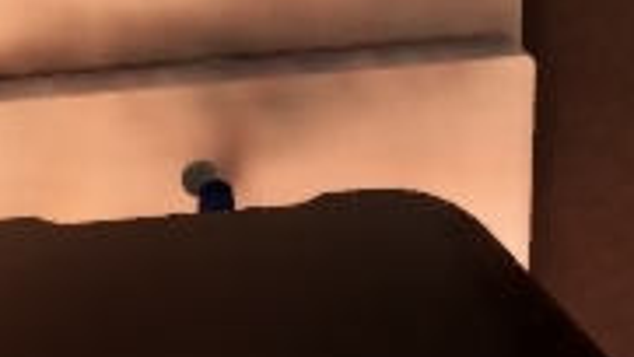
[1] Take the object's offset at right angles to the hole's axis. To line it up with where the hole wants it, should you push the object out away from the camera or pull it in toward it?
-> Pull in
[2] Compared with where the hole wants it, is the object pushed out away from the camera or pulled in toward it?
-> Pushed out
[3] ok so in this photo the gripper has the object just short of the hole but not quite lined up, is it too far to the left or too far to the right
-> too far to the right
